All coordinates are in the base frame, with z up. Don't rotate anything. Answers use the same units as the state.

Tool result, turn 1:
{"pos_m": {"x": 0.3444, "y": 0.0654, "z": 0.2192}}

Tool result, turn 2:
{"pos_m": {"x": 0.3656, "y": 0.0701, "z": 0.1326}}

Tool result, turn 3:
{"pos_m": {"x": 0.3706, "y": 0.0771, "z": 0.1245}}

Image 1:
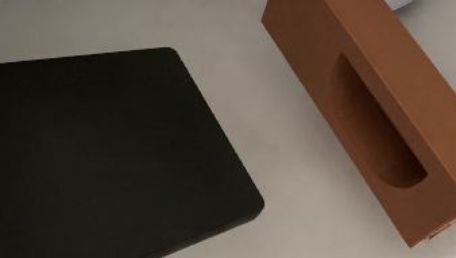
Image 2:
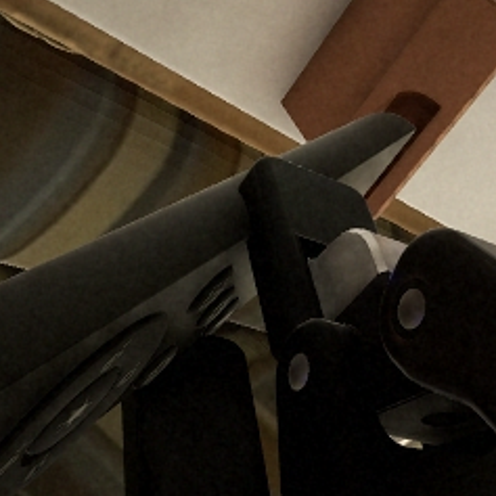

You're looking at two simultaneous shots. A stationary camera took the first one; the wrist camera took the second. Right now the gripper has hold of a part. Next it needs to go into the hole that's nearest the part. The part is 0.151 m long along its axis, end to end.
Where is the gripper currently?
{"x": 0.3706, "y": 0.0771, "z": 0.1245}
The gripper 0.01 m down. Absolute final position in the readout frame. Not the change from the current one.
{"x": 0.3706, "y": 0.0771, "z": 0.1145}
